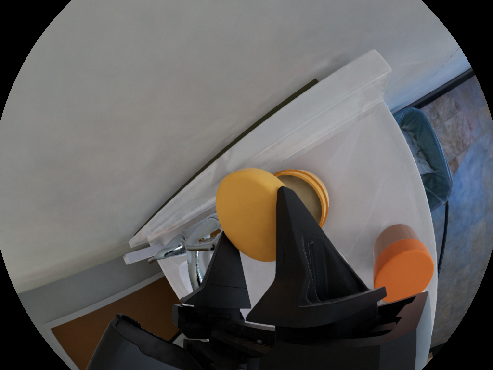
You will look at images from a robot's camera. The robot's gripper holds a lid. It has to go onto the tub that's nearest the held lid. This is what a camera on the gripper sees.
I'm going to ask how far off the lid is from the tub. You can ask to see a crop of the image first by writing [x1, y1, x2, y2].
[190, 120, 370, 300]
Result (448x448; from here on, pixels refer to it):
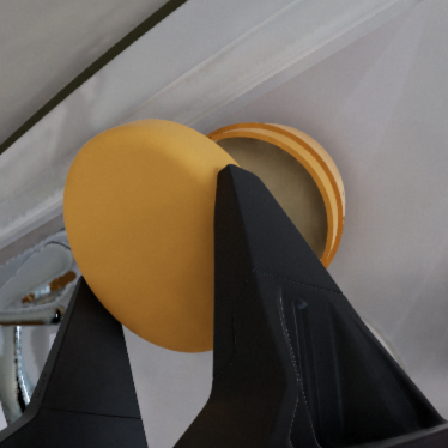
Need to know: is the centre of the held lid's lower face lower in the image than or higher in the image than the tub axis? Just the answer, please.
Higher
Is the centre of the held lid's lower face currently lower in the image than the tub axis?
No
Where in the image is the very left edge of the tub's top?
[162, 207]
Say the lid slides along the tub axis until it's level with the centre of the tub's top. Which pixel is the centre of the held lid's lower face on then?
[213, 206]
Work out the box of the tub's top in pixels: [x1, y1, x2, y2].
[163, 131, 333, 305]
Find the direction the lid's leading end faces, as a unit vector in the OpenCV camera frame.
[0.65, -0.28, 0.71]
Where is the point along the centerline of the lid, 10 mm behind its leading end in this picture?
[147, 249]
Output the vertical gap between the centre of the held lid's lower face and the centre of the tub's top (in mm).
33.6
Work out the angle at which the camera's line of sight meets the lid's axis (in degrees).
46
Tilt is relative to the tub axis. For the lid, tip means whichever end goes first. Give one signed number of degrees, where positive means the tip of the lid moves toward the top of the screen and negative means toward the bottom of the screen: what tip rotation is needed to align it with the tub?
-7
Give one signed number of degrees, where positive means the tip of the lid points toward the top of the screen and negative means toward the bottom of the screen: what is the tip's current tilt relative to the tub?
7
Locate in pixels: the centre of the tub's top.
[242, 223]
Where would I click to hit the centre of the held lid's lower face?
[168, 235]
